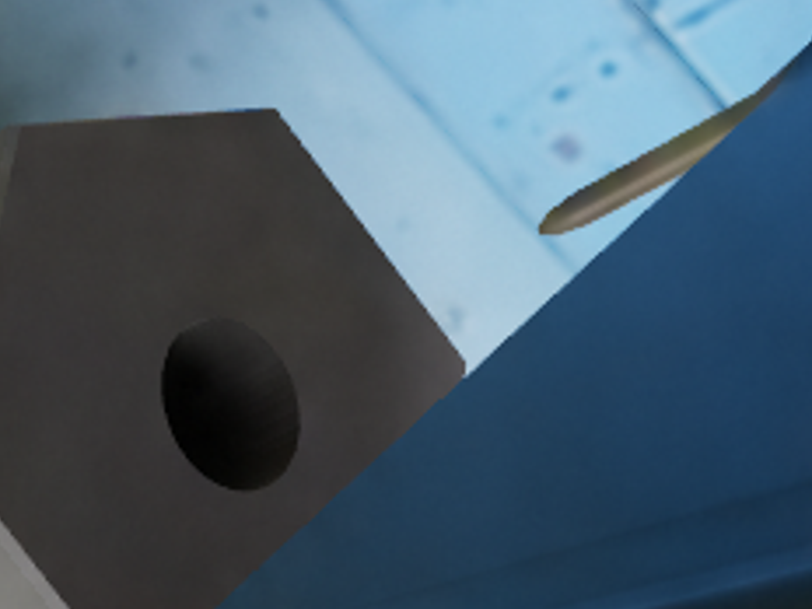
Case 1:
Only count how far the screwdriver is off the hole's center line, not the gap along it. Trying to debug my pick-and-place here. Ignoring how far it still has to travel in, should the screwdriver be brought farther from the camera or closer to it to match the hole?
Closer
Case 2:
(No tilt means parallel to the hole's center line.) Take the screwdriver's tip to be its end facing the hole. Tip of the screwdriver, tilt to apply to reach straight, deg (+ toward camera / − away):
-5°
